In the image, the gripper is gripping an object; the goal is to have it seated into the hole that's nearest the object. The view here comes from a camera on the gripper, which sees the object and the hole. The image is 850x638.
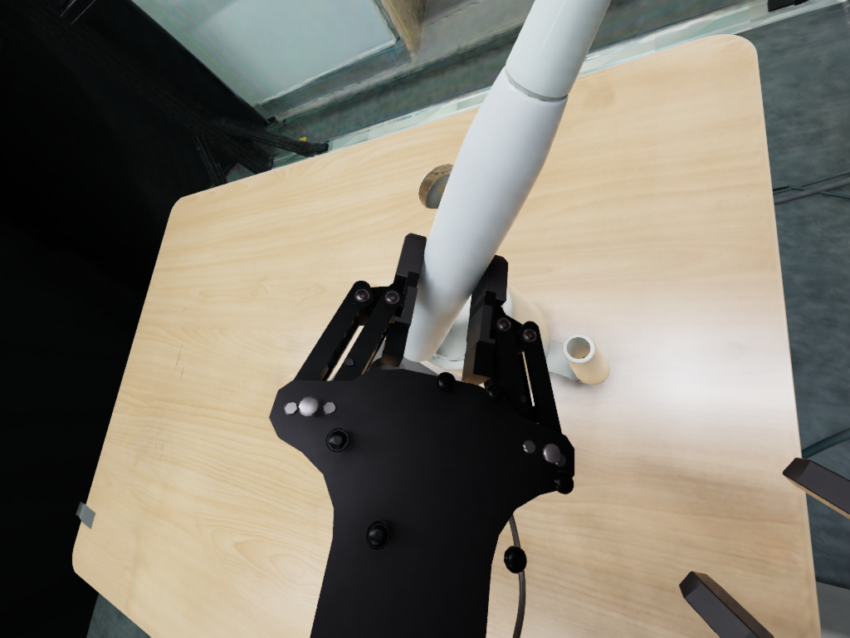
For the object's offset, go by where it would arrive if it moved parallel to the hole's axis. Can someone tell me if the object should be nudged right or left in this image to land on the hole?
It should be nudged left.
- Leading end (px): (416, 342)
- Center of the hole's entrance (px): (387, 376)
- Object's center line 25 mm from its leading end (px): (425, 323)
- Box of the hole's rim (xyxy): [367, 356, 408, 396]
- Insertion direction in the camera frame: [-0.20, 0.45, 0.87]
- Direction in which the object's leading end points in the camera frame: [-0.20, 0.45, 0.87]
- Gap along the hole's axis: 66 mm
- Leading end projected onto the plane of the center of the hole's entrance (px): (400, 377)
